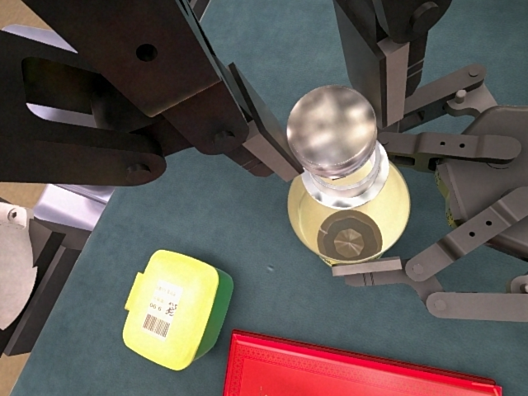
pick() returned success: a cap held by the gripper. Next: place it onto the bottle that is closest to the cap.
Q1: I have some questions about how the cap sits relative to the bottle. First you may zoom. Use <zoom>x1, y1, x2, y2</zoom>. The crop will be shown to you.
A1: <zoom>210, 50, 380, 220</zoom>
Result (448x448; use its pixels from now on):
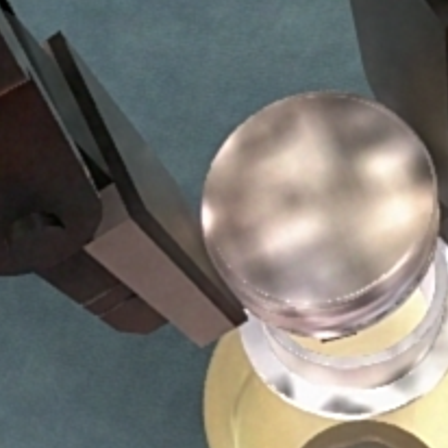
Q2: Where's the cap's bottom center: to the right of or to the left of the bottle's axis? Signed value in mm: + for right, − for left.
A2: -2.2
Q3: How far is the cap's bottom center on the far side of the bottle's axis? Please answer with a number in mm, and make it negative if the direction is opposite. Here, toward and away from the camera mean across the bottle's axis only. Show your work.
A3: Bottom at (323, 231), bottle at (347, 277)
Gap along the axis ≈ 3.4 mm
Pushed straight on, it lands at (325, 242)
Its miss has a component of 37.4 px to the far side
Scale that way ≈ 6.99 px/mm
Offset = 37.4 / 6.99 = 5.4 mm
=> 5.4
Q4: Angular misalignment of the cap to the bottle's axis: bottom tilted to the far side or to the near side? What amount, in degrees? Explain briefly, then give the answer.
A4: Bottom at (323, 231)
10 mm back along its center line: (315, 206)
If it were straight, that would be at (317, 193)
The difference has a component of 12.0 px to the near side
At about 7.61 px/mm, that's 12.0 / 7.61 = 1.6 mm
Its tail end leans asin(1.6 / 10) = 9° that way, so its bottom points to the far side
=> far side, 9°
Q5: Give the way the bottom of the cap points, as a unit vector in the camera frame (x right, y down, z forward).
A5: [0.31, 0.11, 0.95]
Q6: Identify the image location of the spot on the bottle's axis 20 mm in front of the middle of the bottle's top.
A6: (339, 203)
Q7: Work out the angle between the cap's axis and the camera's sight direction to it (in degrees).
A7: 18°
